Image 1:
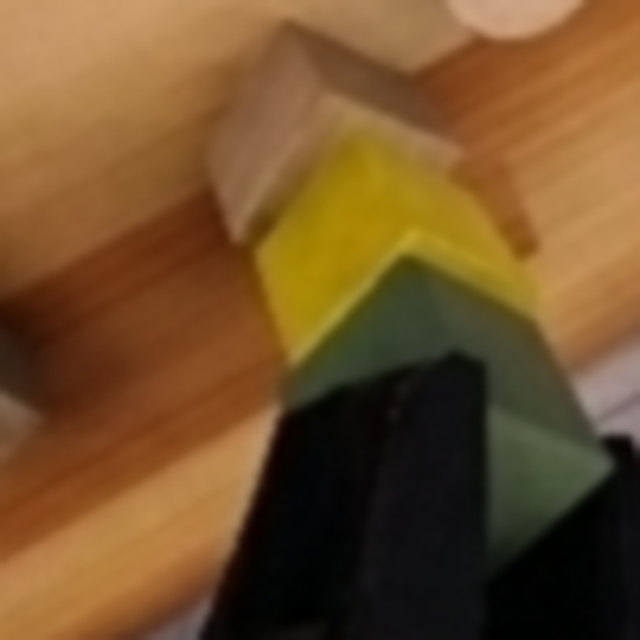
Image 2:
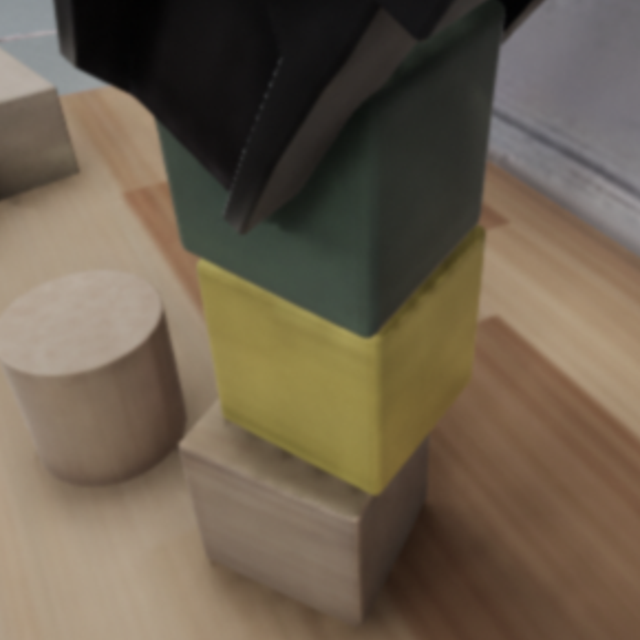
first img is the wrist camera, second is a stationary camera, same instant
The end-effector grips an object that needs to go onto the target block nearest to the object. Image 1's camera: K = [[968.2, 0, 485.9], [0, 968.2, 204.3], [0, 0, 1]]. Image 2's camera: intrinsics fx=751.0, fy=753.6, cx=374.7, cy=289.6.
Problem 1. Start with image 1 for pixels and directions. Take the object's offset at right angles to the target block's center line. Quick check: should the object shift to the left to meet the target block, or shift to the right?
It should shift to the right.
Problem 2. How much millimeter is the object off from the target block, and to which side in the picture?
2.8 mm to the left
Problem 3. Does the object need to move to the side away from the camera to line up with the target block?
Yes
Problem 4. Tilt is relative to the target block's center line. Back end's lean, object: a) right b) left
b
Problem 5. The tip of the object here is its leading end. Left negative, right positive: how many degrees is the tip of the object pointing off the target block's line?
5°
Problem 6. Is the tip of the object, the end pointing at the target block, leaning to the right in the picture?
Yes
